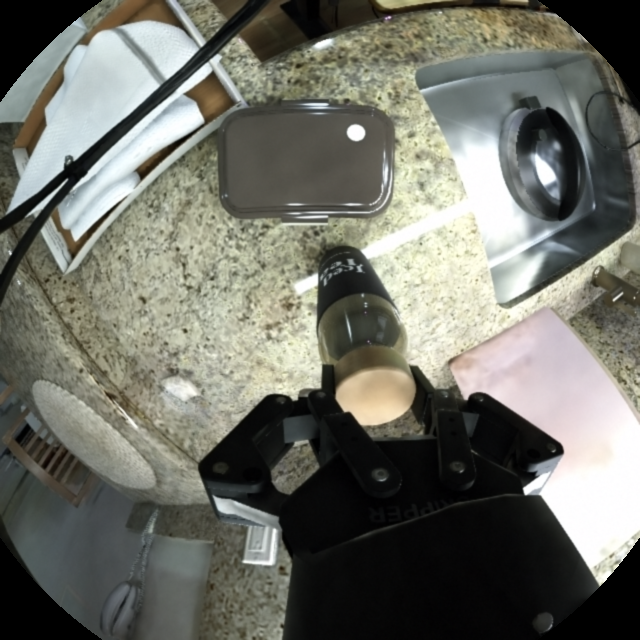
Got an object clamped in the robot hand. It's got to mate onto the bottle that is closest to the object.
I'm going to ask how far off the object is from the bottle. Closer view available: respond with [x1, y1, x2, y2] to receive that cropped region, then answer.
[350, 330, 480, 460]
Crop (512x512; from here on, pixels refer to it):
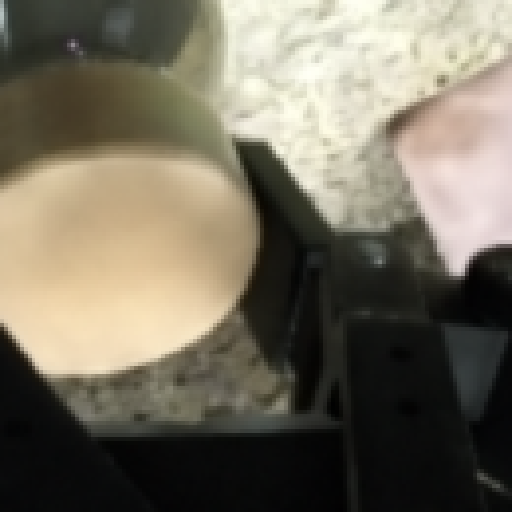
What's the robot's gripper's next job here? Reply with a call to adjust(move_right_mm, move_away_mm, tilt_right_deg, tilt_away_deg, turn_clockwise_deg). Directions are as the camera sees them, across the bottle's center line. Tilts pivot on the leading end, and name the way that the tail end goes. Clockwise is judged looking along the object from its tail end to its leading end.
adjust(0.1, -0.5, 2, -1, 0)
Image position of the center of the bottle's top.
(76, 161)
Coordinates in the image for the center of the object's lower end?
(80, 182)
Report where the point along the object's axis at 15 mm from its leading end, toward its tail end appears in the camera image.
(92, 248)
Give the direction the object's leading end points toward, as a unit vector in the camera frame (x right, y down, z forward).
[0.03, -0.49, 0.87]
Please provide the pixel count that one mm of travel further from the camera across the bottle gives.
4.6
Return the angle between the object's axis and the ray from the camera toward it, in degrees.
43
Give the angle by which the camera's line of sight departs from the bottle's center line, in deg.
40
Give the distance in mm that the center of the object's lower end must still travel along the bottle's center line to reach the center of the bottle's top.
5 mm
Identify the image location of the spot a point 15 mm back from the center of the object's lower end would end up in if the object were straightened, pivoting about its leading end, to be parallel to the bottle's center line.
(95, 246)
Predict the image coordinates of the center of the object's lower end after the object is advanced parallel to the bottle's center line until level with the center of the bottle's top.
(76, 163)
